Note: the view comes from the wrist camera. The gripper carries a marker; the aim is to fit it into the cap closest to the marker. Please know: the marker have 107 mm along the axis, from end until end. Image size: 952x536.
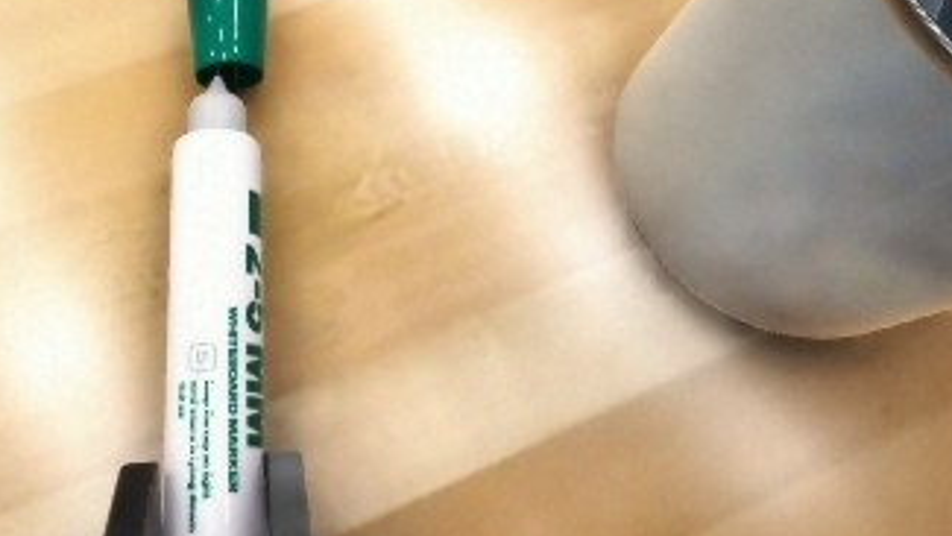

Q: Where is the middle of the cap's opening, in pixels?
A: (229, 76)

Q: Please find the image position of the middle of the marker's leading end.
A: (217, 76)

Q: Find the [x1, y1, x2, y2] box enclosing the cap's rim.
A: [196, 62, 262, 90]

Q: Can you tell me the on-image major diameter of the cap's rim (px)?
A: 65

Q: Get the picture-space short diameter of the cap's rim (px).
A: 28

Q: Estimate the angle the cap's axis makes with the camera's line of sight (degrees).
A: 65

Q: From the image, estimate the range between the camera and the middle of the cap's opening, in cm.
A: 19.8 cm

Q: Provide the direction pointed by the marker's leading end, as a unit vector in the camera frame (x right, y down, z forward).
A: [-0.03, -0.92, 0.40]

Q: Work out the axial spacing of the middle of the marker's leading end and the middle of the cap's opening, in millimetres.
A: 0.6

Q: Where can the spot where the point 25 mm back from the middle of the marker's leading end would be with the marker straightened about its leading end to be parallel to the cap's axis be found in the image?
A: (219, 190)

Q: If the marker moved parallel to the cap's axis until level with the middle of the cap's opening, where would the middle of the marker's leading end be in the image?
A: (217, 73)

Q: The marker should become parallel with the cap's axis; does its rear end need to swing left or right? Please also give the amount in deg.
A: 1° right

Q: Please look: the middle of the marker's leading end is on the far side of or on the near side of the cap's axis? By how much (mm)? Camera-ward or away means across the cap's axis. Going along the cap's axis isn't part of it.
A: 1.6 mm to the near side

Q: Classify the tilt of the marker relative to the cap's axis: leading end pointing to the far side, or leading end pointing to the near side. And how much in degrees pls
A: 1° to the far side
